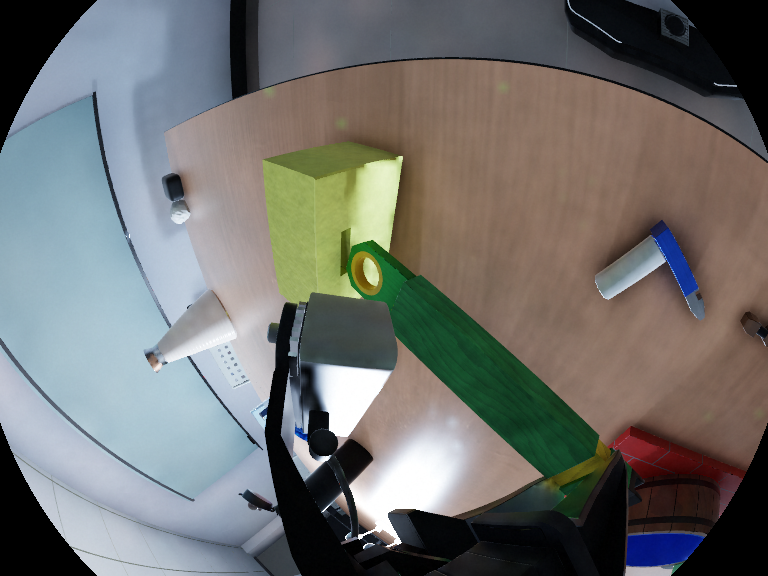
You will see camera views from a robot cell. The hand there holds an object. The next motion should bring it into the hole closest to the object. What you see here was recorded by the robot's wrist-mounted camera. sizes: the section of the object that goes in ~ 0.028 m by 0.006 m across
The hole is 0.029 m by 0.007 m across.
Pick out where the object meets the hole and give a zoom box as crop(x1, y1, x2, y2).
crop(310, 140, 590, 420)
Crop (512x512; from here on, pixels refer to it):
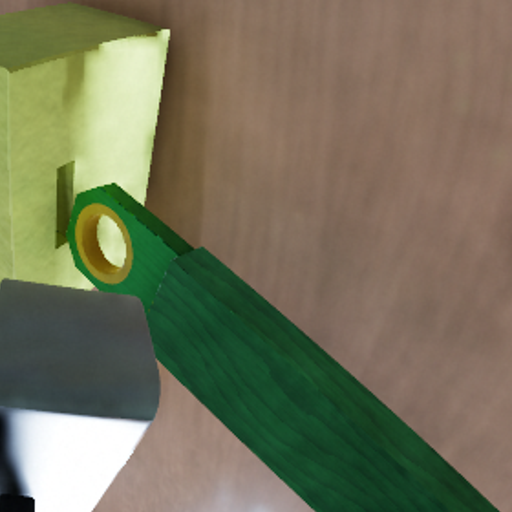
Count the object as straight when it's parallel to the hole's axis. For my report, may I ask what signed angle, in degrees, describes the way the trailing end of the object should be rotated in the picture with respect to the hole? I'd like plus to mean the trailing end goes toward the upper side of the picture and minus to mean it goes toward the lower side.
+10.0°
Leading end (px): (78, 212)
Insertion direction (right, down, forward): [-0.78, -0.48, 0.41]
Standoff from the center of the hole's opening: 7 mm
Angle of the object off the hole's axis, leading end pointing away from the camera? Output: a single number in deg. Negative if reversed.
1.3
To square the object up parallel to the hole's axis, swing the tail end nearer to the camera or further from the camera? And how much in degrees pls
Further, 1.3°
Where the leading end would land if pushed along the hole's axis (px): (60, 201)
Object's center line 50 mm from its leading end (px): (207, 330)
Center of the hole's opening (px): (64, 206)
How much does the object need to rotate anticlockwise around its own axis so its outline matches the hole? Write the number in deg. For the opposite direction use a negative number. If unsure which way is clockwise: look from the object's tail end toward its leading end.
8.0
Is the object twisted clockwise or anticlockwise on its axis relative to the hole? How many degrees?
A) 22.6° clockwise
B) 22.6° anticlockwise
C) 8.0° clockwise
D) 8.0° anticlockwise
C
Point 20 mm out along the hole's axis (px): (116, 237)
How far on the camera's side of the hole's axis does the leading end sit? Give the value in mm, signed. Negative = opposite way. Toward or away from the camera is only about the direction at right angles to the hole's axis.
3
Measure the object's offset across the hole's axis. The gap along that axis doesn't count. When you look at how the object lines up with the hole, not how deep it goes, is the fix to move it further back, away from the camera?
Yes
